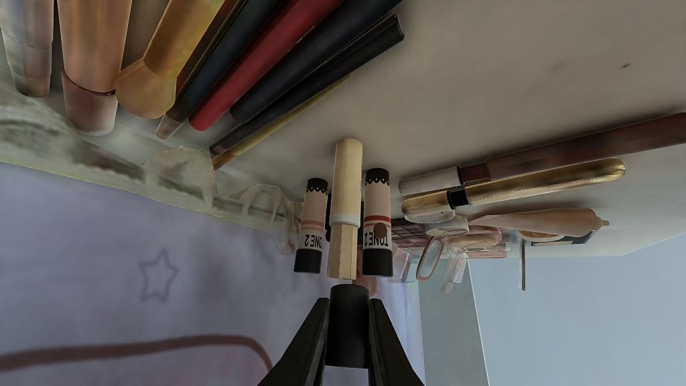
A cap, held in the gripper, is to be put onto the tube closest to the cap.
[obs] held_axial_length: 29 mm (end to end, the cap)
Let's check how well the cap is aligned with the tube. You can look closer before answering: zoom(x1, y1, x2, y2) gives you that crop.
zoom(290, 236, 440, 386)
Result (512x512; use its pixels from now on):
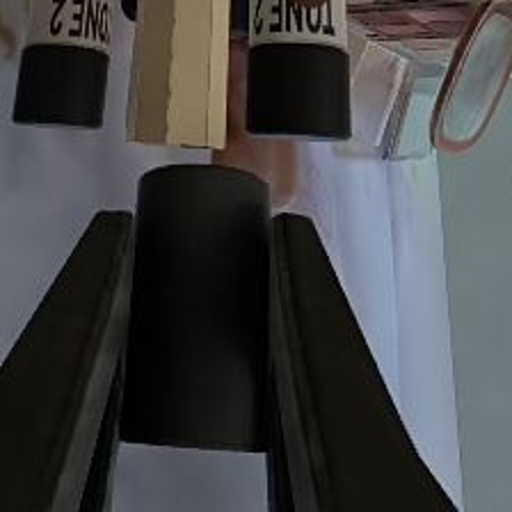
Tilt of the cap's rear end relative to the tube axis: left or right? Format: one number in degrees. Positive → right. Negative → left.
0.0
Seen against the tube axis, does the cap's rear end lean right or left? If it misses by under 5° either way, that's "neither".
neither
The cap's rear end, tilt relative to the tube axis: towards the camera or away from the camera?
towards
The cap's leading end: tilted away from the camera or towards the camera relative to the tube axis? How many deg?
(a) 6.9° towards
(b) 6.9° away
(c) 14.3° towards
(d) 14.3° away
d
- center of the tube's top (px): [175, 145]
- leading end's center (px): [204, 181]
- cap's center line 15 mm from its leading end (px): [199, 305]
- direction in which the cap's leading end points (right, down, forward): [0.06, -0.78, 0.62]
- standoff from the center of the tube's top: 4.4 mm
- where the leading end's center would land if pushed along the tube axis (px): [205, 147]
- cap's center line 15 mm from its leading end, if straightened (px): [198, 305]
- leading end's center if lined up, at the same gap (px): [173, 179]
